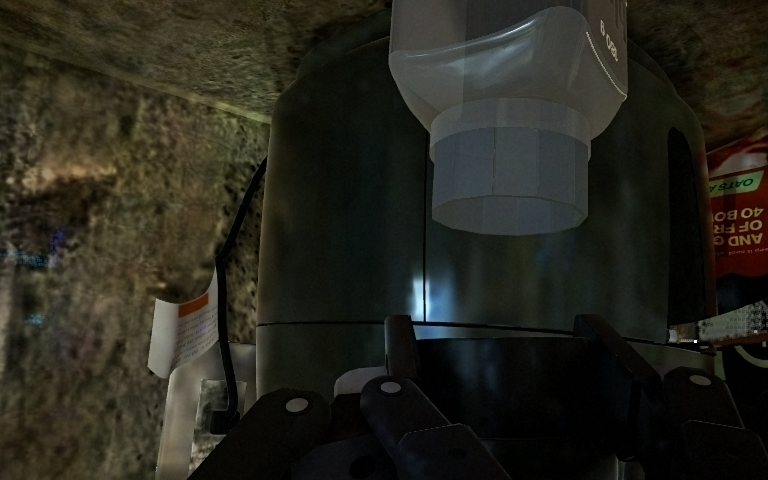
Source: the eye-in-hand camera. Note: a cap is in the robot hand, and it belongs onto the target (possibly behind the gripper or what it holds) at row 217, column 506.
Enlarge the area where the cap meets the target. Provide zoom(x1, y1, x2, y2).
zoom(340, 100, 720, 480)
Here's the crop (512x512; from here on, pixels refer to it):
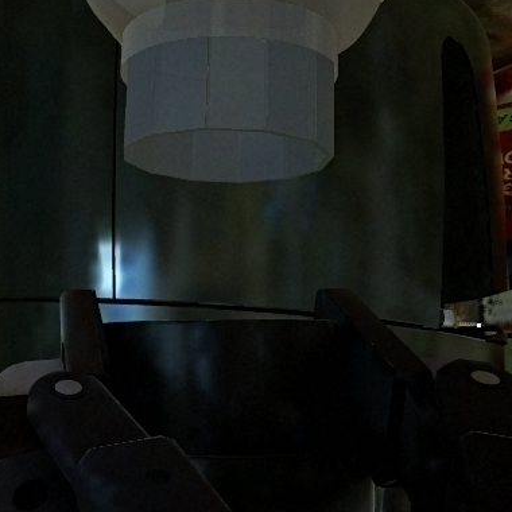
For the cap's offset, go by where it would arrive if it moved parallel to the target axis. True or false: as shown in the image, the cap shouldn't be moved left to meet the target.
True
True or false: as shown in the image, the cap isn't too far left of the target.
False
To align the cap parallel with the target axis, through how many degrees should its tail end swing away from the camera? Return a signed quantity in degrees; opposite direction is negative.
-1
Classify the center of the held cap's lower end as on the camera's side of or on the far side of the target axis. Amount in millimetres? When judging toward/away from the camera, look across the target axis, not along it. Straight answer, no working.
far side, 4.2 mm
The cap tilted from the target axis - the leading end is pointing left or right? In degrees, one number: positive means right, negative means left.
-5
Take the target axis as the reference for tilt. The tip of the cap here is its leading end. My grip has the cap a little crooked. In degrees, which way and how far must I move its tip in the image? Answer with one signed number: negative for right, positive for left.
-5°
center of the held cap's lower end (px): (212, 322)
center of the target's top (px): (224, 158)
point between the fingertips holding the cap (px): (204, 327)
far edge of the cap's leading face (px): (212, 326)
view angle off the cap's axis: 88°
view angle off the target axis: 75°
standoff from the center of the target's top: 32.0 mm
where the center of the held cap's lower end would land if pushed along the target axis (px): (217, 163)
